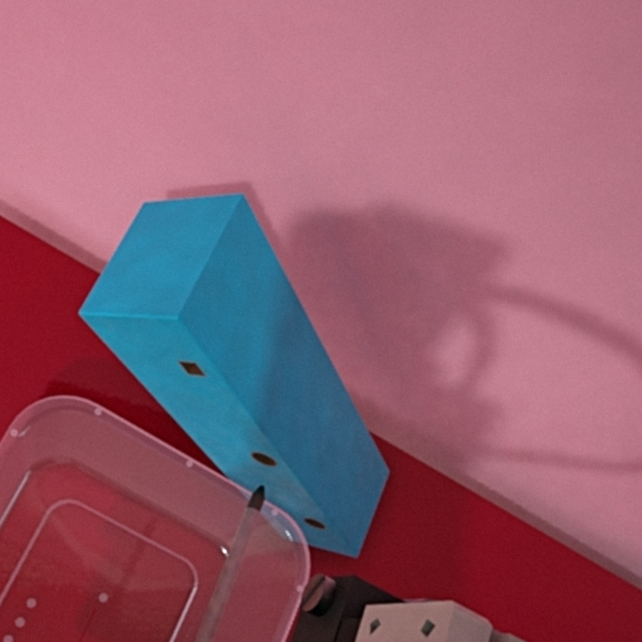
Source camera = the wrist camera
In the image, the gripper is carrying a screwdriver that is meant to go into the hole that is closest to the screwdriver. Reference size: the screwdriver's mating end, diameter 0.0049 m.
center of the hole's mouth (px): (263, 459)
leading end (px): (262, 485)
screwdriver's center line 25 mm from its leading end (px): (235, 555)
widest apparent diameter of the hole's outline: 24 px
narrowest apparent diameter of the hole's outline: 8 px
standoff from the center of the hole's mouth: 5.8 mm
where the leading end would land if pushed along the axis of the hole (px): (269, 470)
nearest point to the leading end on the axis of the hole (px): (256, 474)

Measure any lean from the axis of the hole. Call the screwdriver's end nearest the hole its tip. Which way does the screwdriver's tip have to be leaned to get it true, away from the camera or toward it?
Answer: Toward

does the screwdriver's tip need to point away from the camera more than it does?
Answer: no

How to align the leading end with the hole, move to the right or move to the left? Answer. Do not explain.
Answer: left

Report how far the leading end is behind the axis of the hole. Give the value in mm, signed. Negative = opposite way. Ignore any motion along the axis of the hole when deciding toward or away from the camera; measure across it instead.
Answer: 7.7

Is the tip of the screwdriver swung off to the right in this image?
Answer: No.
